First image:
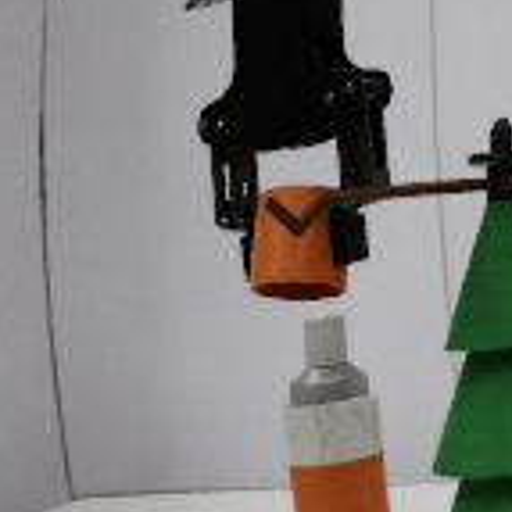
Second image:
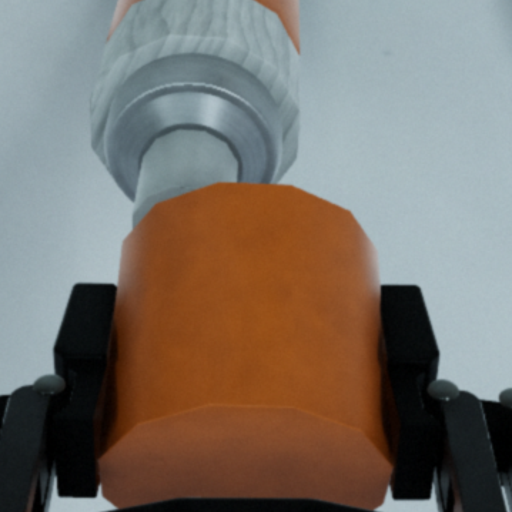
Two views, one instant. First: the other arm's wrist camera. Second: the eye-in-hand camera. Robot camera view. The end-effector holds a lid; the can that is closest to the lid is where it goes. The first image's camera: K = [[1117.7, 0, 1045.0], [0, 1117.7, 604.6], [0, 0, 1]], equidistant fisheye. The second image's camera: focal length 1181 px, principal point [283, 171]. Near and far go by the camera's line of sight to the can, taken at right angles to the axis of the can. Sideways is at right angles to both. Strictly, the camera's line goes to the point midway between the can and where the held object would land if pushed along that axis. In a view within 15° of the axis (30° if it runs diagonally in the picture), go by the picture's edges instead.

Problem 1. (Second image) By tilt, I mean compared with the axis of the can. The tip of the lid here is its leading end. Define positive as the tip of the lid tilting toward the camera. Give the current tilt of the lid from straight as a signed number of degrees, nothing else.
14.3
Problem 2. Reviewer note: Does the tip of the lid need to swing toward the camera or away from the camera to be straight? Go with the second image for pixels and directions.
The tip needs to swing 14.3° away from the camera.
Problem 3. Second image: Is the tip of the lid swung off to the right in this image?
No.
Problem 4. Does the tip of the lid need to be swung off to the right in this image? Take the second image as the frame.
Yes.
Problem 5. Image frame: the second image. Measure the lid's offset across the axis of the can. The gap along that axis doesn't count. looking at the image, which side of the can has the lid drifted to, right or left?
right
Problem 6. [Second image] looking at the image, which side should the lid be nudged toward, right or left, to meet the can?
left
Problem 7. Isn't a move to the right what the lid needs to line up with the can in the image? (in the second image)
No
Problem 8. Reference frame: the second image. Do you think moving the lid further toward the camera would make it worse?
Yes
